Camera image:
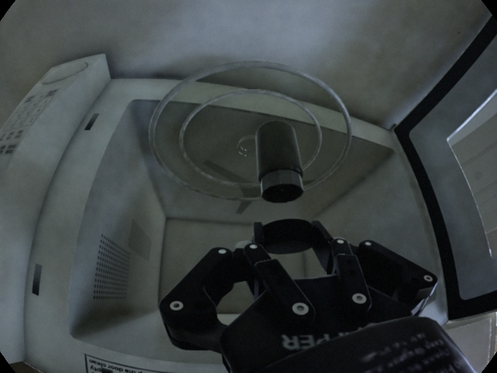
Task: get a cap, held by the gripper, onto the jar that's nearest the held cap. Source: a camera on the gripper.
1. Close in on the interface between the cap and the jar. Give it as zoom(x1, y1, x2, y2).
zoom(230, 160, 330, 260)
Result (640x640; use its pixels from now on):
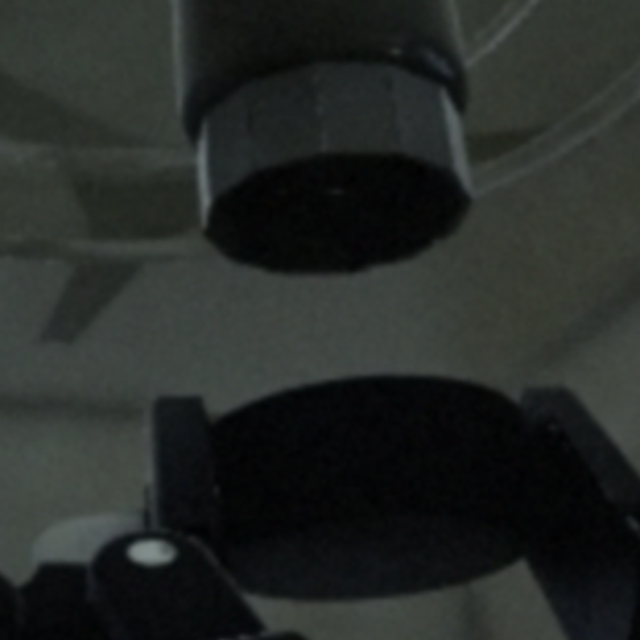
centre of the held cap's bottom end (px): [362, 435]
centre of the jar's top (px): [338, 219]
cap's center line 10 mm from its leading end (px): [368, 509]
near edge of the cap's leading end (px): [356, 370]
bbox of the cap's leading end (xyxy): [196, 368, 527, 489]
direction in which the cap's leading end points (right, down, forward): [0.00, -0.84, 0.54]
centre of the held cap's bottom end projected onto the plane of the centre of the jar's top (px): [341, 227]
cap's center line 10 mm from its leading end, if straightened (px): [368, 510]
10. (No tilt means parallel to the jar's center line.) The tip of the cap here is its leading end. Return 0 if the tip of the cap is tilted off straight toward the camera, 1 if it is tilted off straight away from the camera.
1
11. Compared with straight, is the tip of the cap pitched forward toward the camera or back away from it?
The tip is pitched back away from the camera.
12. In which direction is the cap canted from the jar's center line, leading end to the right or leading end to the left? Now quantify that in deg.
0°
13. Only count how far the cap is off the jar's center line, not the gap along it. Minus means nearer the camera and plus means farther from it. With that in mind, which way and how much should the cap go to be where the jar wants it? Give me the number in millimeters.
-2.7 mm
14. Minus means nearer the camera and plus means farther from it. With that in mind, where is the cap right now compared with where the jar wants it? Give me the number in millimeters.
+2.7 mm
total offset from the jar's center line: 2.7 mm
